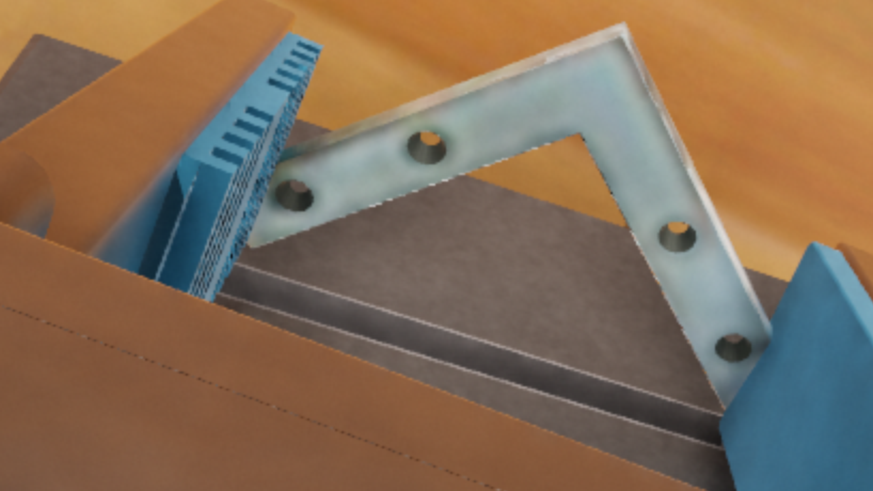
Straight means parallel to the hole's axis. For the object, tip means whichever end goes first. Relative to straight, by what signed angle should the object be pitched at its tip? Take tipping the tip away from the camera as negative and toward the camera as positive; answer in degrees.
-2°

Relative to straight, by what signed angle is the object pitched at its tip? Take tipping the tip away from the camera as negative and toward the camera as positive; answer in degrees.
+2°

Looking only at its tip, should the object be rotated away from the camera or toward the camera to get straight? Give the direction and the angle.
Away from the camera, 2°
